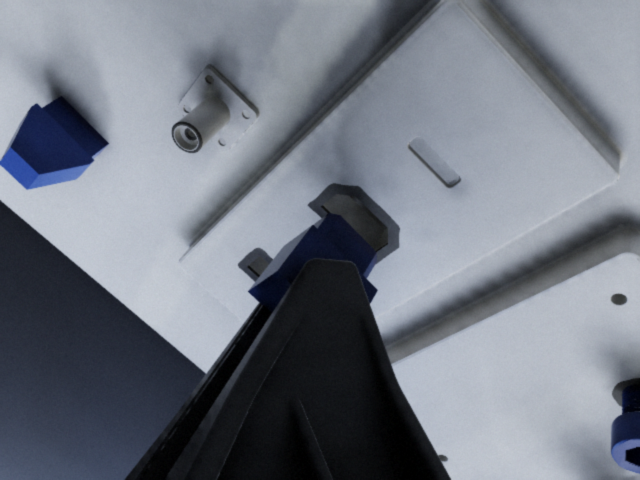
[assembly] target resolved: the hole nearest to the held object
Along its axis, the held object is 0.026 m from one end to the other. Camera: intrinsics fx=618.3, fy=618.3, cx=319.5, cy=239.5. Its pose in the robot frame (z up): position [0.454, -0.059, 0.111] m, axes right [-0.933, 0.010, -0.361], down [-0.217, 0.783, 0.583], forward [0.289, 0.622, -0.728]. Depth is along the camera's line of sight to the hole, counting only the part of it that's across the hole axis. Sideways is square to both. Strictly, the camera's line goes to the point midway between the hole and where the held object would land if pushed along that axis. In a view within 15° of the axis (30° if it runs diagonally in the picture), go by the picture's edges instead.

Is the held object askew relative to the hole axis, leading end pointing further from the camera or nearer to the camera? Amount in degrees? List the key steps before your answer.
If it were straight, the held object would be seen about 42° from end-on
It's seen about 46° from end-on
Its rear end leans 46 - 42 = 4° further from the camera, so its leading end points nearer to the camera
Answer: nearer, 4°
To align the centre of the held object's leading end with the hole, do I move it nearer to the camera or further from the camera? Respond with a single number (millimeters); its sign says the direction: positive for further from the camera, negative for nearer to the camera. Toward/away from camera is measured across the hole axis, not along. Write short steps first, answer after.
Leading end at [348, 240], hole at [358, 222]
Gap along the axis ≈ 9.6 mm
Pushed straight in, it lands at [360, 218]
Its miss has a component of 4.7 px nearer to the camera
Scale that way ≈ 3.07 px/mm
Offset = 4.7 / 3.07 = 1.5 mm
Answer: 1.5
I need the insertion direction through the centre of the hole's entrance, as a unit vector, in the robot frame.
[0.00, 0.00, -1.00]
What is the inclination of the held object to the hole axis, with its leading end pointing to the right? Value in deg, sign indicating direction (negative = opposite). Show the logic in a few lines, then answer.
Leading end at [348, 240]
10 mm back along its center line: [330, 266]
If it were straight, that would be at [333, 266]
The difference has a component of 2.7 px to the left
At about 4.41 px/mm, that's 2.7 / 4.41 = 0.6 mm
Its rear end leans asin(0.6 / 10) = 3° that way, so its leading end points to the right
Answer: 3
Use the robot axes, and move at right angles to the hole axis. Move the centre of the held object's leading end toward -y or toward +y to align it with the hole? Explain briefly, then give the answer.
Move to the right ≈ -0.2 mm, along [-0.93, 0.37, 0.00]
Move further from the camera ≈ 1.5 mm, along [0.37, 0.93, 0.00]
y: -0.2 × 0.37 + 1.5 × 0.93 = 1.3 mm
Answer: +y
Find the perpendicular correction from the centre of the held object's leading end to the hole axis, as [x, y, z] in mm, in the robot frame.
[0.7, 1.3, 0.0]
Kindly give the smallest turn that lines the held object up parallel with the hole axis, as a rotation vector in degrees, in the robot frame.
[2, -5, 0]
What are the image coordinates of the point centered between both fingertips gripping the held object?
[309, 275]
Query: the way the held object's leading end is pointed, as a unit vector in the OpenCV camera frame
[0.43, -0.59, 0.68]
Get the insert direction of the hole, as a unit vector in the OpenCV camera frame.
[0.36, -0.58, 0.73]
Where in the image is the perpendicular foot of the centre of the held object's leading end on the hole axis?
[345, 244]
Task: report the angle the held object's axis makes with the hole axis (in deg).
5°
